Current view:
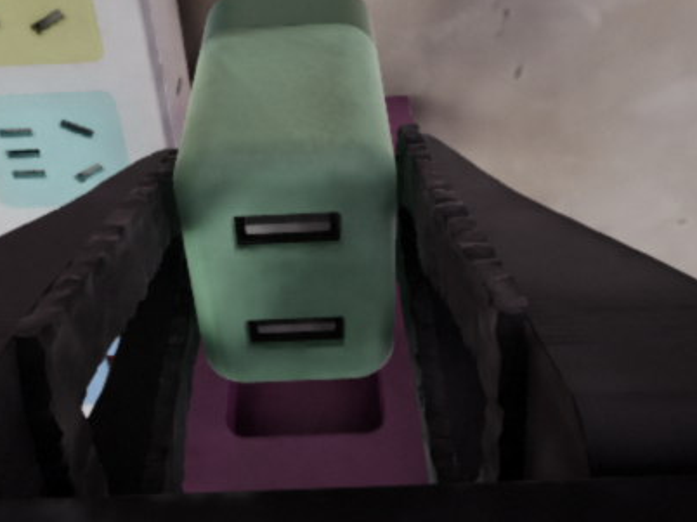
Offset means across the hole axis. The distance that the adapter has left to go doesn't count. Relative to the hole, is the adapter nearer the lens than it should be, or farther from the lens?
Nearer
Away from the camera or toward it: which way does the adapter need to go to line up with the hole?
away
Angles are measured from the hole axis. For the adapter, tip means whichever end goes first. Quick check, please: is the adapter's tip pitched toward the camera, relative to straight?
Yes
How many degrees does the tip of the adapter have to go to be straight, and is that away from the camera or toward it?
4°, away from the camera
